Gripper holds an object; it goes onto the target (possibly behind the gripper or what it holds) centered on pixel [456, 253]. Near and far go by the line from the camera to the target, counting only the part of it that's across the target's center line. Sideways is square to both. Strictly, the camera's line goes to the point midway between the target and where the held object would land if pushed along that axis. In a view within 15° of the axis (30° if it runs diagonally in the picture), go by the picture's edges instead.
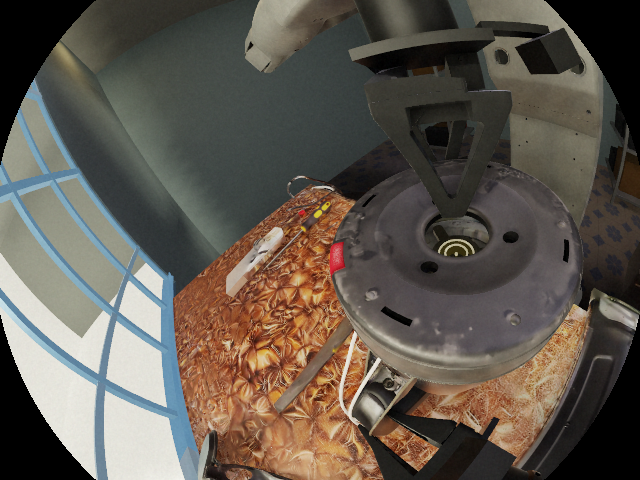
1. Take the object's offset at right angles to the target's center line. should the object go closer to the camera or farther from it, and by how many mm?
farther from the camera, 5 mm
